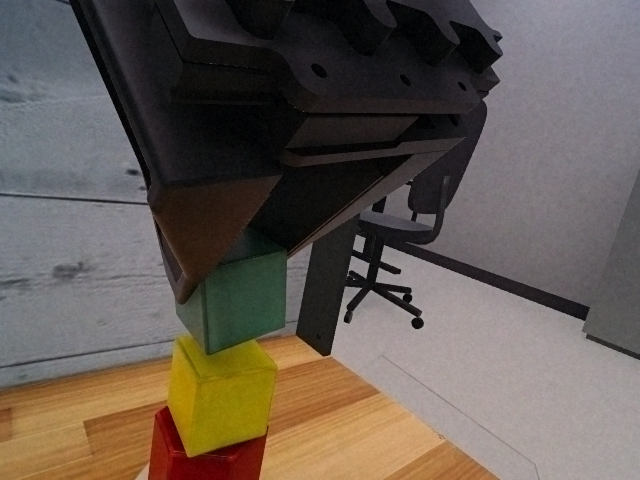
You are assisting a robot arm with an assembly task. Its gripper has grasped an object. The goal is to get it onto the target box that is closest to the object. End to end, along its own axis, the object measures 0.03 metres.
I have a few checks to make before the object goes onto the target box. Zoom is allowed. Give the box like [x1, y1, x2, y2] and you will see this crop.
[100, 200, 330, 430]
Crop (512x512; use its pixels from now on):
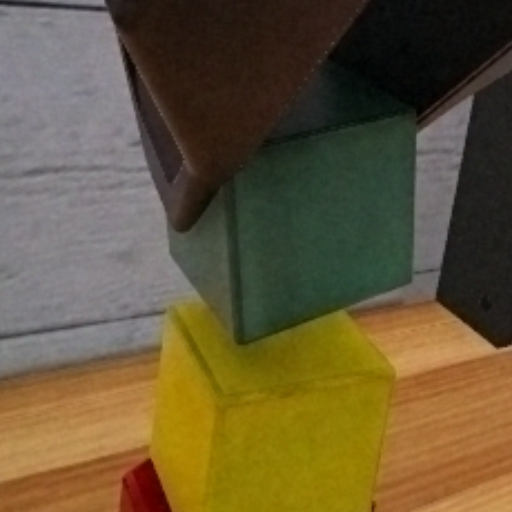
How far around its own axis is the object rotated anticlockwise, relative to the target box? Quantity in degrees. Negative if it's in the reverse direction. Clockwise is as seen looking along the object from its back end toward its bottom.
4.8
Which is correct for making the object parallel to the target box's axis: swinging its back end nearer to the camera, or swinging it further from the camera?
Further
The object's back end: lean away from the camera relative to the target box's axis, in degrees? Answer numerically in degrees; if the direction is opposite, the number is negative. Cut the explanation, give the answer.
-7.7
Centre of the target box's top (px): (281, 334)
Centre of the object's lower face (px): (290, 270)
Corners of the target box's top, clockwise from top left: (167, 301), (327, 284), (400, 368), (219, 400)
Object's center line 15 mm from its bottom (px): (287, 186)
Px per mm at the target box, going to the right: 6.3
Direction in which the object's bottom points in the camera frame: [-0.05, 0.93, 0.36]
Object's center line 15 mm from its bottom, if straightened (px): (303, 182)
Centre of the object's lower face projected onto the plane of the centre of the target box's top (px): (280, 335)
